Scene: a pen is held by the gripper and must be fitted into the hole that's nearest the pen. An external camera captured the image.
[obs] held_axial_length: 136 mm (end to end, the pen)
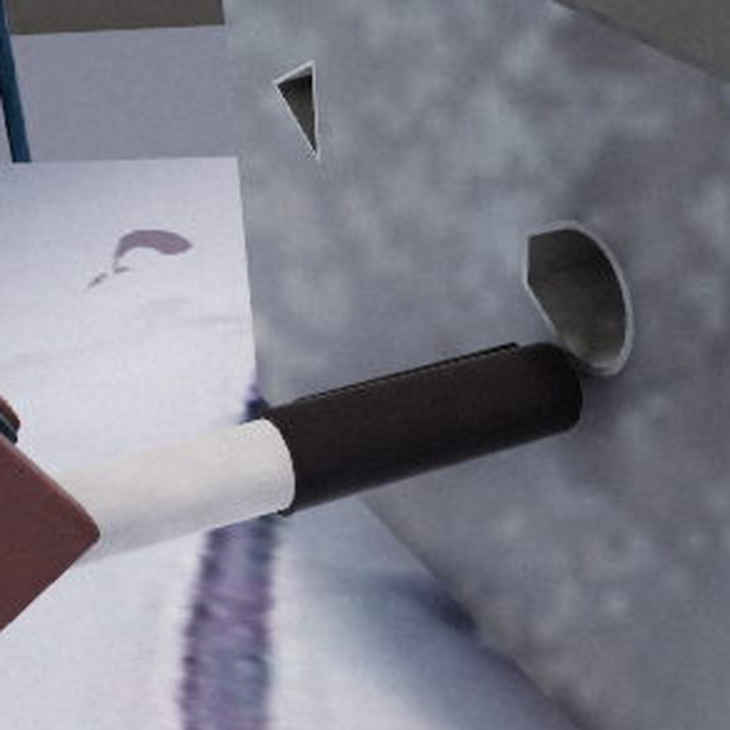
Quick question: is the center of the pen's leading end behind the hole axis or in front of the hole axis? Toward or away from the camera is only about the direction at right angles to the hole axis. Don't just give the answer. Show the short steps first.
Leading end at (552, 381), hole at (575, 293)
Gap along the axis ≈ 2.0 mm
Pushed straight in, it lands at (568, 375)
Its miss has a component of 34.1 px away from the viewer
Scale that way ≈ 5.02 px/mm
Offset = 34.1 / 5.02 = 6.8 mm
Final answer: Behind
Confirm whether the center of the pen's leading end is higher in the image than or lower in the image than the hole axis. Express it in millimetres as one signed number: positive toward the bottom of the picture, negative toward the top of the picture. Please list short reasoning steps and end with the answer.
Leading end at (552, 381), hole at (575, 293)
Gap along the axis ≈ 2.0 mm
Pushed straight in, it lands at (568, 375)
Its miss has a component of 75.3 px toward the bottom of the picture
Scale that way ≈ 9.54 px/mm
Offset = 75.3 / 9.54 = 7.9 mm
Final answer: 7.9
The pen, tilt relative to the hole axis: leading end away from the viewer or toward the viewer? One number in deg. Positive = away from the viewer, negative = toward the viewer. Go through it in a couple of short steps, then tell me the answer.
If it were straight, the pen would be seen about 61° from end-on
It's seen about 57° from end-on
Its rear end leans 61 - 57 = 4° toward the viewer, so its leading end points away from the viewer
Final answer: 4
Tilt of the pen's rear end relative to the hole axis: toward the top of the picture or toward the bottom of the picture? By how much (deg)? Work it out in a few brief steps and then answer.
Leading end at (552, 381)
50 mm back along its center line: (120, 499)
If it were straight, that would be at (122, 534)
The difference has a component of 34.9 px toward the top of the picture
At about 10.22 px/mm, that's 34.9 / 10.22 = 3.4 mm
Its rear end leans asin(3.4 / 50) = 4° that way, so its leading end points toward the bottom of the picture
Final answer: 4 degrees up
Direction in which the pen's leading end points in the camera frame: [0.92, -0.24, 0.31]
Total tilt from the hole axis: 6 degrees
